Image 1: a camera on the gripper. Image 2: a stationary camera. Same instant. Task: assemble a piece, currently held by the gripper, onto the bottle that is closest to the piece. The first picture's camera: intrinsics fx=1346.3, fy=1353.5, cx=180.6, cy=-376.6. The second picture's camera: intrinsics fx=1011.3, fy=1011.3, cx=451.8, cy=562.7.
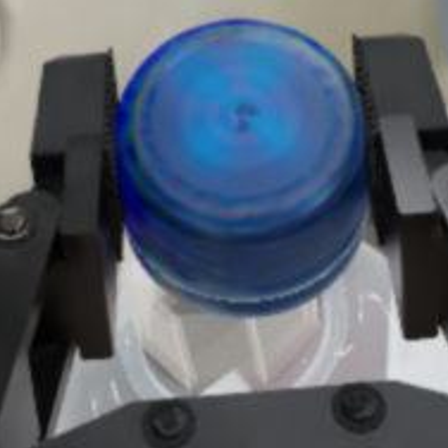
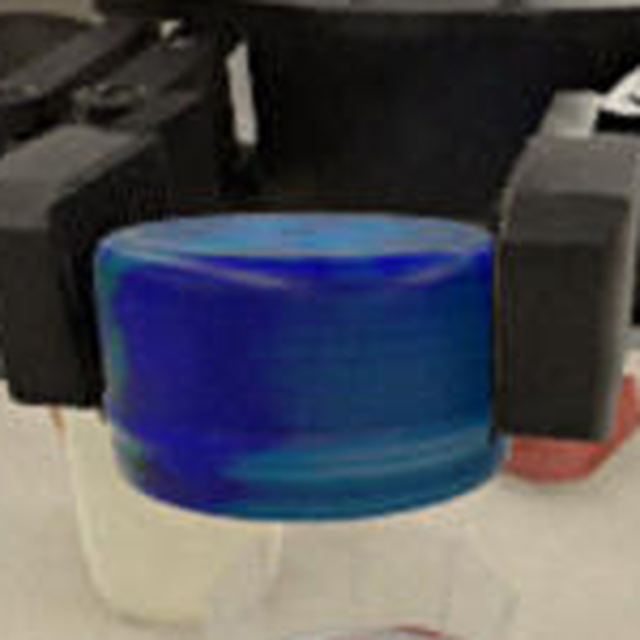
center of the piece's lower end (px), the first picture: (244, 199)
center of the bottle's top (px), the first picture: (213, 237)
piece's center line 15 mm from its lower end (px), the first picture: (240, 126)
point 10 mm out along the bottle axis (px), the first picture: (200, 186)
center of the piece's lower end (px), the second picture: (316, 452)
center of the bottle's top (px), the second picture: (365, 595)
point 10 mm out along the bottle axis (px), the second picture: (372, 489)
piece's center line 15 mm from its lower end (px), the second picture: (308, 261)
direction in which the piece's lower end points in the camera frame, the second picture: [-0.01, 0.91, 0.42]
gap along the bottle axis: 10.6 mm
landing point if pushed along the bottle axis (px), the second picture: (313, 562)
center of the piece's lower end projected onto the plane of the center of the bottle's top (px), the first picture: (256, 254)
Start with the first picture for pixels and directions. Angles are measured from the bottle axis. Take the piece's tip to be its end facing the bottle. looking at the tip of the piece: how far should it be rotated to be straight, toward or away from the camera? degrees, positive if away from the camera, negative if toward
-7°
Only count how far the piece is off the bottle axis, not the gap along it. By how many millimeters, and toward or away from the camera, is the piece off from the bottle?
4.1 mm toward the camera.
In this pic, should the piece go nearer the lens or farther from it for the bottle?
Farther
